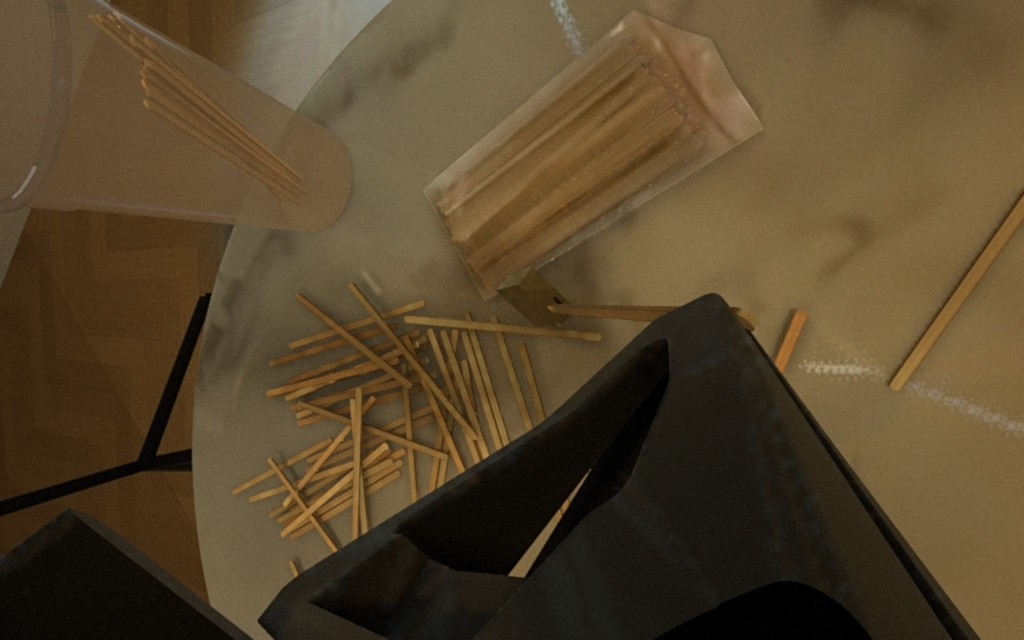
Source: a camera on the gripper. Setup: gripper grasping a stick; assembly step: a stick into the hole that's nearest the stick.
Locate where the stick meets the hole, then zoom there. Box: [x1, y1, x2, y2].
[500, 270, 600, 370]
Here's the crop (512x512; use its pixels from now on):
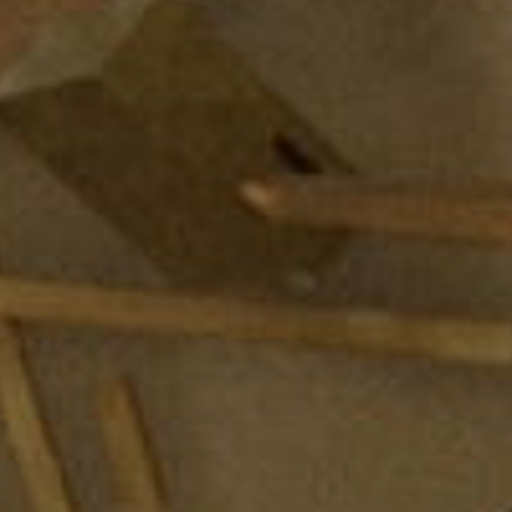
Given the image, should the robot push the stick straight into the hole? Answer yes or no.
No. Swing the stick's back end 2° up in the image and 13° farther from the camera, pivoting on its leading end. Shift the stick 3.0 mm up in the image and 4.9 mm farther from the camera. Then push it straight in.
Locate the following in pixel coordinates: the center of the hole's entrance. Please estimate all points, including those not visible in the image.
[296, 160]
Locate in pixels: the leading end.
[259, 197]
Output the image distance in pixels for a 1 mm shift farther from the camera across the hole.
9.3
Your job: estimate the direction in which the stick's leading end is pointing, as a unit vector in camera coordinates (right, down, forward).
[-0.16, -0.04, 0.99]
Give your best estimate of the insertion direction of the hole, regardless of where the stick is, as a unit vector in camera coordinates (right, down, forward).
[-0.36, 0.02, 0.93]
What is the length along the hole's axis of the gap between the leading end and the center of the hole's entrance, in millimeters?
1.1 mm
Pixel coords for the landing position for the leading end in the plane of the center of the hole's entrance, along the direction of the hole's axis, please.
[254, 198]
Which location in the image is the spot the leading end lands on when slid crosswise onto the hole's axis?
[302, 160]
